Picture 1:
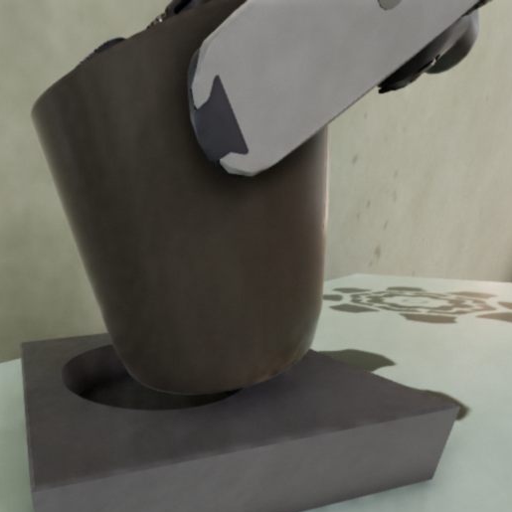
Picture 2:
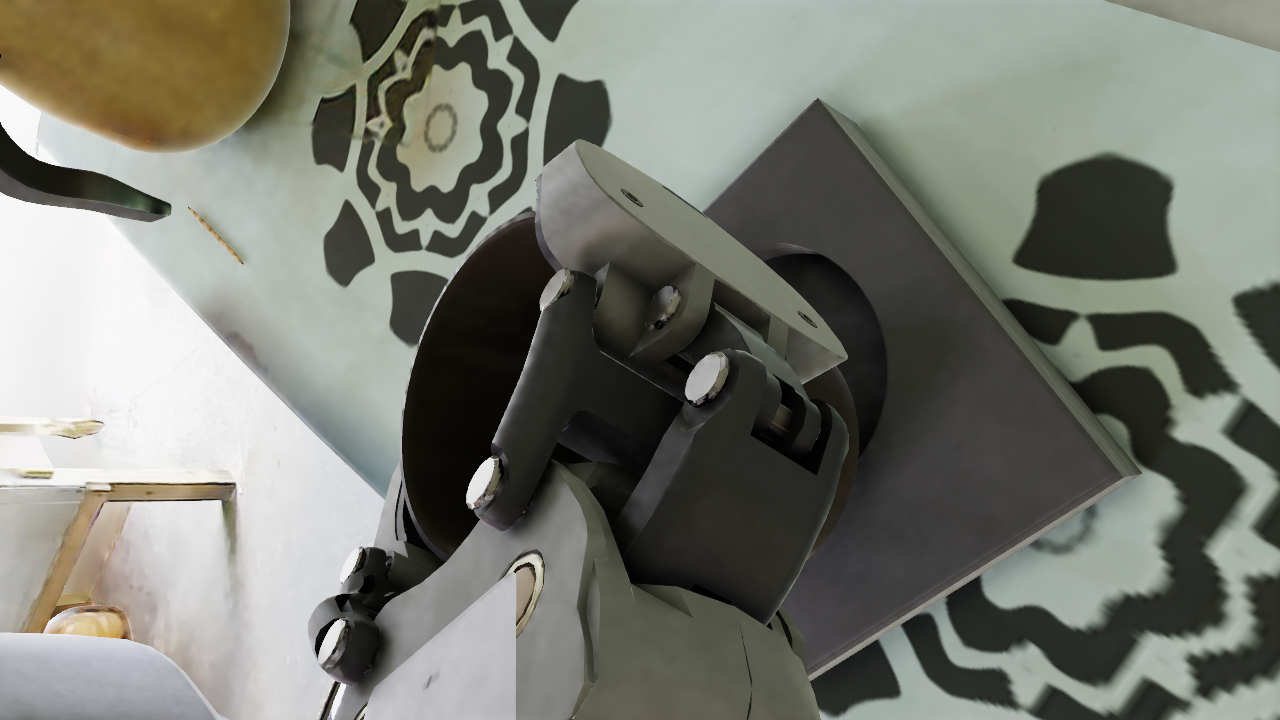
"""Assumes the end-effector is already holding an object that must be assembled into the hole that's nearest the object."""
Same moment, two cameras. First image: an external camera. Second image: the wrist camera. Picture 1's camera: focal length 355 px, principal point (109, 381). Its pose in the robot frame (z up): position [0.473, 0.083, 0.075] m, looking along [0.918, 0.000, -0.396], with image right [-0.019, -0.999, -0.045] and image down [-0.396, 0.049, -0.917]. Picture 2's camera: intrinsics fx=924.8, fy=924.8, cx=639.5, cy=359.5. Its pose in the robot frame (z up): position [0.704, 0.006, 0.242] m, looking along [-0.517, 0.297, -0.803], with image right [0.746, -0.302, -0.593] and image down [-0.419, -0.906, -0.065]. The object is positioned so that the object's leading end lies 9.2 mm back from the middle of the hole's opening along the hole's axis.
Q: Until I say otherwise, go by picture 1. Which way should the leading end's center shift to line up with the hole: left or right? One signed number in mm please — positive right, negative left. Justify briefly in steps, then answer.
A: Leading end at (212, 345), hole at (152, 367)
Gap along the axis ≈ 9.2 mm
Pushed straight in, it lands at (210, 369)
Its miss has a component of 58.7 px right
Scale that way ≈ 2.71 px/mm
Offset = 58.7 / 2.71 = 21.7 mm
Answer: -21.7

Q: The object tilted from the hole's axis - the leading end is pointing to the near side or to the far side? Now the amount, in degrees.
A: Far side, 9 degrees

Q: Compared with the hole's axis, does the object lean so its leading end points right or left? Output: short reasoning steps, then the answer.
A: Leading end at (212, 345)
50 mm back along its center line: (186, 195)
If it were straight, that would be at (224, 188)
The difference has a component of 38.3 px left
At about 3.46 px/mm, that's 38.3 / 3.46 = 11.1 mm
Its tail end leans asin(11.1 / 50) = 13° that way, so its leading end points right
Answer: Right
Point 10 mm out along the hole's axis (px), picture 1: (152, 342)
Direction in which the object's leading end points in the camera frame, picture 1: [0.29, 0.83, 0.47]
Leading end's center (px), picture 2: (755, 455)
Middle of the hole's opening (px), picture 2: (760, 373)
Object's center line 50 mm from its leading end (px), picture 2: (608, 414)
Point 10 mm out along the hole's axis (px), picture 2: (741, 371)
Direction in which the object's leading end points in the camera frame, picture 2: [0.72, 0.25, 0.65]
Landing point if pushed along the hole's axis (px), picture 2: (772, 454)

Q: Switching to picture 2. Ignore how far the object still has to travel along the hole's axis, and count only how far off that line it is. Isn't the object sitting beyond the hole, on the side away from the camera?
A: No

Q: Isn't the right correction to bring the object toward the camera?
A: No
